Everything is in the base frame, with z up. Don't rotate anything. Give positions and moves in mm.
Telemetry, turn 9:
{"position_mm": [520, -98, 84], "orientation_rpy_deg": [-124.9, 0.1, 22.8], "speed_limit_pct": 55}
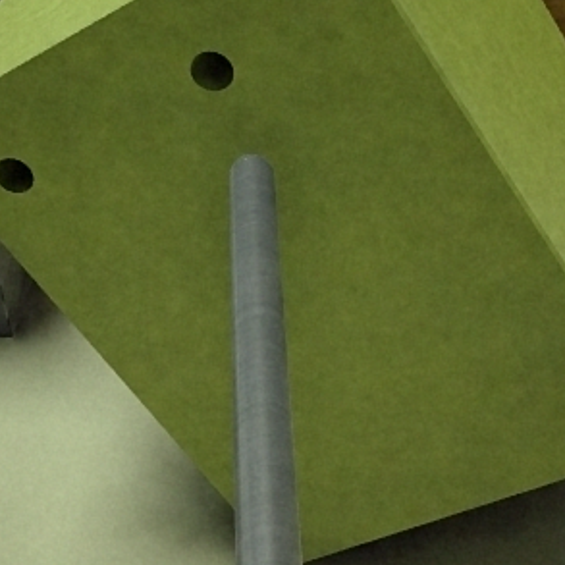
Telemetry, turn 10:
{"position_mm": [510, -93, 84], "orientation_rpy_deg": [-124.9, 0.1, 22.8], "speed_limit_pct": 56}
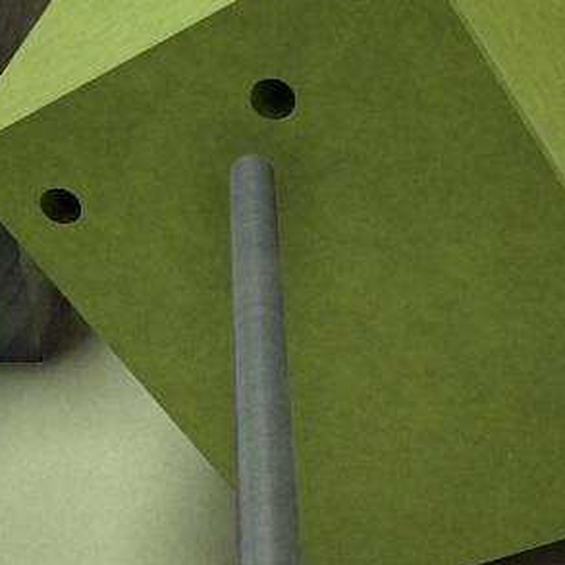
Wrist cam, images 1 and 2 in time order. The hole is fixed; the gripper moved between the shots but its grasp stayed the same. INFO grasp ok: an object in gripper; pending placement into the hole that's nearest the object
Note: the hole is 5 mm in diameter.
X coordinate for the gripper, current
510
